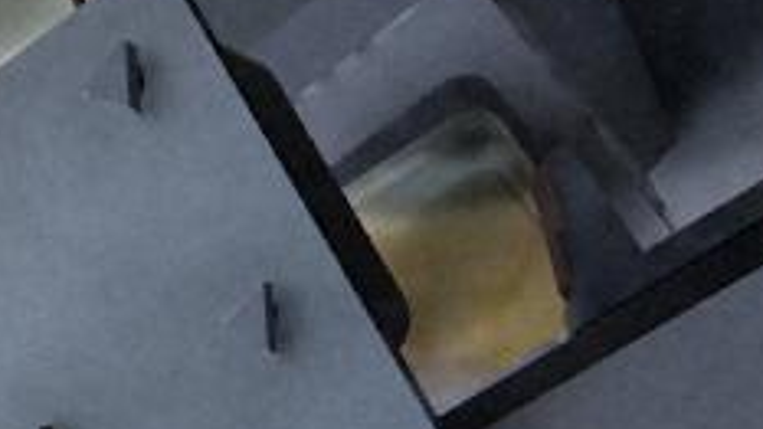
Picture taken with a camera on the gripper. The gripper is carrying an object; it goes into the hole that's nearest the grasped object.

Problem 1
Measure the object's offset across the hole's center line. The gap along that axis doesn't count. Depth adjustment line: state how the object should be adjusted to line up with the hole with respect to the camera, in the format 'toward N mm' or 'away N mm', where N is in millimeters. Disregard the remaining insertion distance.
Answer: toward 2.3 mm
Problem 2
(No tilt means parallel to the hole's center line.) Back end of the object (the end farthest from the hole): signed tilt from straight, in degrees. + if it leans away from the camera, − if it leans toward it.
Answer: -3.0°
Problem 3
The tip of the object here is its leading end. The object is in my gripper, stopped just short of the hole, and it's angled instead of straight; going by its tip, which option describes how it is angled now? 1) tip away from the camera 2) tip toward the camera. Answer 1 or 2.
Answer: 1
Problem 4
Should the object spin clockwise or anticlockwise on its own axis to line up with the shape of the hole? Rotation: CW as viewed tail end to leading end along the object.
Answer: Anticlockwise
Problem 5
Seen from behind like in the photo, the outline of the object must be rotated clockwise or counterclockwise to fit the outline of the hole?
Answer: counterclockwise
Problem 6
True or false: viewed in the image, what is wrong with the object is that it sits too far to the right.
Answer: False
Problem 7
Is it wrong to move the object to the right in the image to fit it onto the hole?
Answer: No
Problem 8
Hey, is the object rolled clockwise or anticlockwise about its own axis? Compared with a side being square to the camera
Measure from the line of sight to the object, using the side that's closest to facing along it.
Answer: Anticlockwise
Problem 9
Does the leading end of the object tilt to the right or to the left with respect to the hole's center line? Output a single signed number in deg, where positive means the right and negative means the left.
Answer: +0.8
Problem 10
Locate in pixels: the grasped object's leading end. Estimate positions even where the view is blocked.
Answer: (446, 244)
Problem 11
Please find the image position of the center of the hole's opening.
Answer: (444, 217)
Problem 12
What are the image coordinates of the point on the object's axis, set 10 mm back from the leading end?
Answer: (455, 279)
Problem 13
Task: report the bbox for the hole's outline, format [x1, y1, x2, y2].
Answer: [274, 59, 607, 354]
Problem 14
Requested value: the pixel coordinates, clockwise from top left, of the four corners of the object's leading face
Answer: (283, 223), (482, 91), (602, 263), (413, 378)
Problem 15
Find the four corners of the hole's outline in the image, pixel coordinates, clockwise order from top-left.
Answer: (274, 208), (472, 59), (607, 226), (419, 354)
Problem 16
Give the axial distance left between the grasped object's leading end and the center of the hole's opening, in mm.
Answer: 3.4 mm
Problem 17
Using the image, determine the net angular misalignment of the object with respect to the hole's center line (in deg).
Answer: 3.1 degrees
